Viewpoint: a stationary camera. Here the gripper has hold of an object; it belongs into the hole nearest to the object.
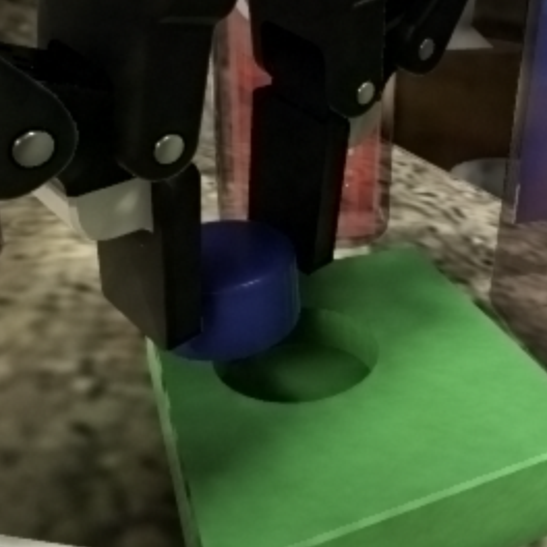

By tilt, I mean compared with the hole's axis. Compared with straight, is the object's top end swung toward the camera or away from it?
The top end is swung toward the camera.

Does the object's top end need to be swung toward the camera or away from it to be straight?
The top end needs to be swung away from the camera.

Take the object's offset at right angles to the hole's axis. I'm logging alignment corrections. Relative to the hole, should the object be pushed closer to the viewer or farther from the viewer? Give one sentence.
It should be pushed closer to the viewer.

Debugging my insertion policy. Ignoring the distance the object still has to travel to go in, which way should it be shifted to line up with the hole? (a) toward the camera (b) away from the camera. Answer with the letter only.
a

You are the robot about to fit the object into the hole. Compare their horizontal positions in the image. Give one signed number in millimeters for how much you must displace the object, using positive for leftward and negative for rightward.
-14 mm

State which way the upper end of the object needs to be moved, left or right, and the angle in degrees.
Right, 2 degrees

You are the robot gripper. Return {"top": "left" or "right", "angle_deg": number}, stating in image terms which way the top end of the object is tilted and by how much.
{"top": "left", "angle_deg": 2}

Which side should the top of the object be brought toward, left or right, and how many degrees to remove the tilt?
Right, 2°
